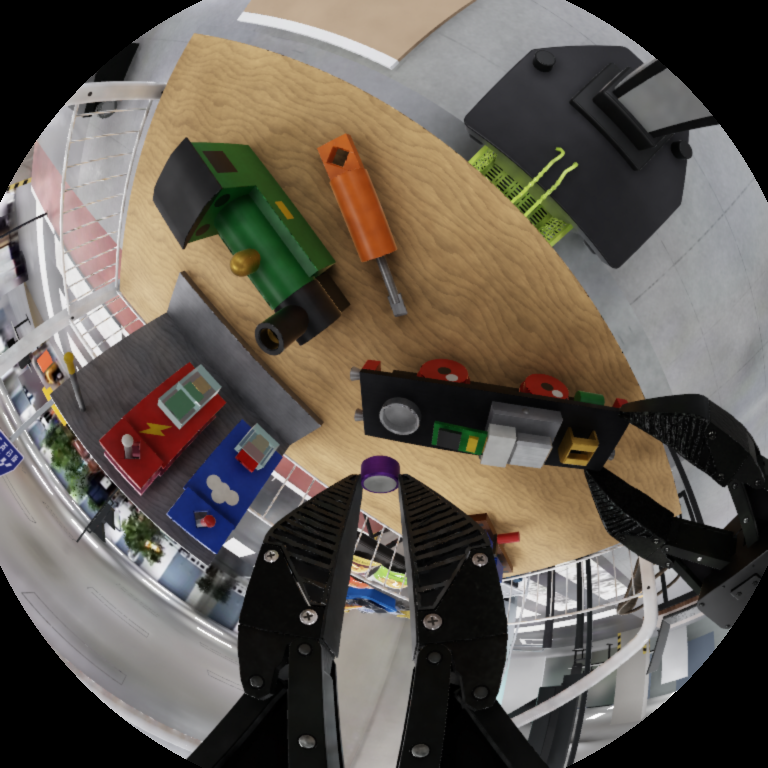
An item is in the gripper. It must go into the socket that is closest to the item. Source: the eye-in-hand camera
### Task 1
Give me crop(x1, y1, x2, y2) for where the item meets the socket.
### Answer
crop(300, 360, 440, 500)
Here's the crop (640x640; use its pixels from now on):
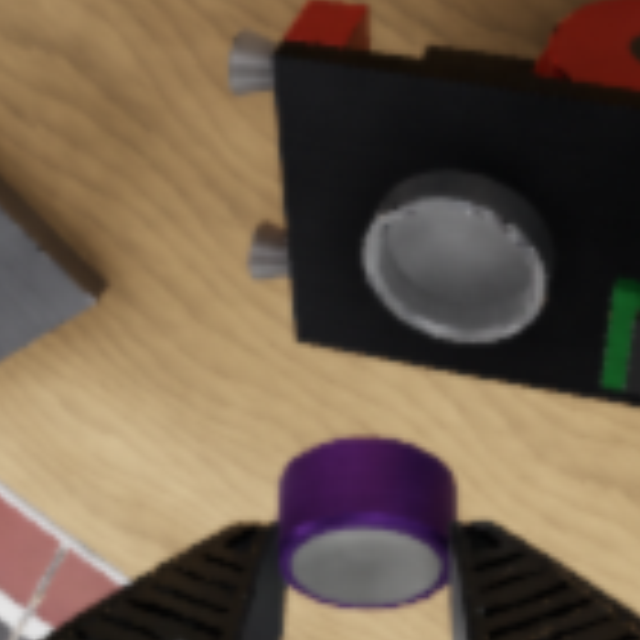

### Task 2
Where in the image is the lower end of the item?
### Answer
[368, 485]

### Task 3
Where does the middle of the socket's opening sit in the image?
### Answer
[452, 274]

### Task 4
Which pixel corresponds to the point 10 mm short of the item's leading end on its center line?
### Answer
[366, 568]

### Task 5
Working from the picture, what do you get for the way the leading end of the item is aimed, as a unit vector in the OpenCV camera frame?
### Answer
[0.01, -0.63, 0.77]

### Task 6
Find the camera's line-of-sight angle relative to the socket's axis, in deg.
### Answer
44

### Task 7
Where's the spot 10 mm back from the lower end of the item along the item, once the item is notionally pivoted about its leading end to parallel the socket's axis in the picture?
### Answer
[337, 561]

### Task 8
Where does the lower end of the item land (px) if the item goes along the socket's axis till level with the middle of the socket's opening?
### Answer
[456, 263]

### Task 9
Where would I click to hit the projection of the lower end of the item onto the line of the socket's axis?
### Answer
[364, 495]

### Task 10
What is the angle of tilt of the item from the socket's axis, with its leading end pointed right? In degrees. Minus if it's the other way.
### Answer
-17

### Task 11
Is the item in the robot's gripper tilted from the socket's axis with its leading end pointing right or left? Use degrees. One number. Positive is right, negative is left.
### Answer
-17

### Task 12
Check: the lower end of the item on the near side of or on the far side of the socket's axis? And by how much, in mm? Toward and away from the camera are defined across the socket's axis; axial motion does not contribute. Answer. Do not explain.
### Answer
2.0 mm to the near side

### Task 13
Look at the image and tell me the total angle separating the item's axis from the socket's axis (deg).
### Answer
17
